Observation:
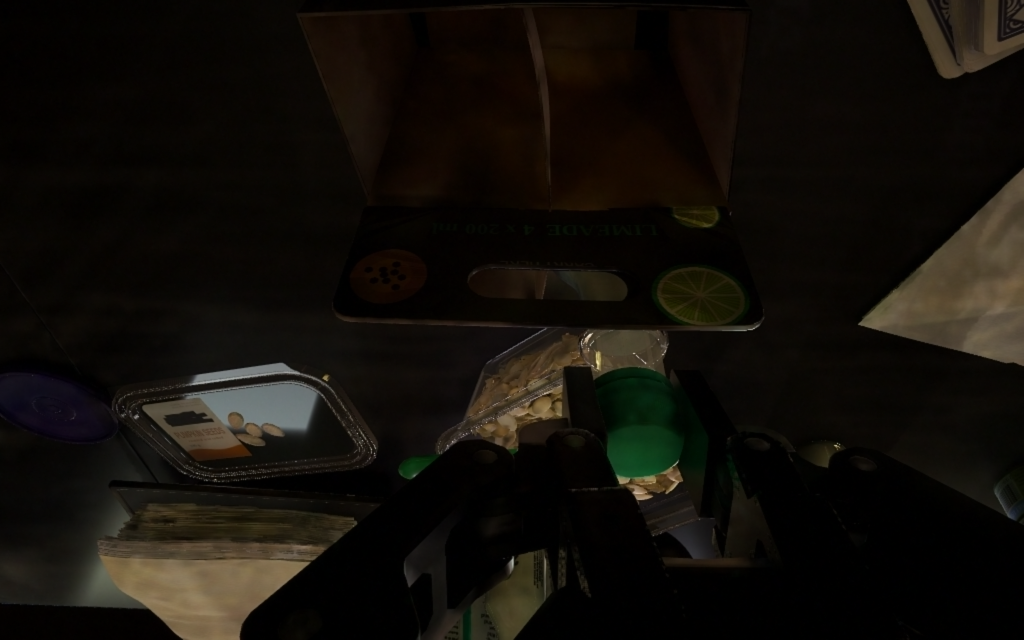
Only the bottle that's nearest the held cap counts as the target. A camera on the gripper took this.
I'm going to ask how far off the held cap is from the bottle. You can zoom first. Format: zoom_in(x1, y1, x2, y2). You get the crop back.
zoom_in(540, 310, 720, 490)
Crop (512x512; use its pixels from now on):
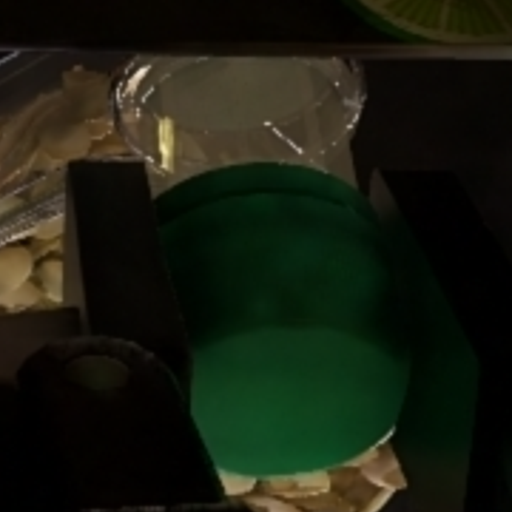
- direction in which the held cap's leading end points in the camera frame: [0.02, -0.67, 0.74]
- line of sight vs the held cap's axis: 50°
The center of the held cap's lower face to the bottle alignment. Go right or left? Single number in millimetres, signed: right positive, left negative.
0
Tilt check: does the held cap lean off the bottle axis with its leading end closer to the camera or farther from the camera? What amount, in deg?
farther, 3°
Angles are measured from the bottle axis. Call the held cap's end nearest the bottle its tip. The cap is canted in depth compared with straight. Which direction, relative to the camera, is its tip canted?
Away from the camera
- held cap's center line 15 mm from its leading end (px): [271, 376]
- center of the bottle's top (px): [253, 224]
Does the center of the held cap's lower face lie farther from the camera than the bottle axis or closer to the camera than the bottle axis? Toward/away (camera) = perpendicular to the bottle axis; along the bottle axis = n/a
closer
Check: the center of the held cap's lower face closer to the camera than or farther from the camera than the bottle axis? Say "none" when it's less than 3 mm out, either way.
none
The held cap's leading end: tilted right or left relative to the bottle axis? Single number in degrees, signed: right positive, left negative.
-1
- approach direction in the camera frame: [0.03, -0.72, 0.70]
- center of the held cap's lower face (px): [251, 249]
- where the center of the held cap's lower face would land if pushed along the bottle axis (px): [247, 213]
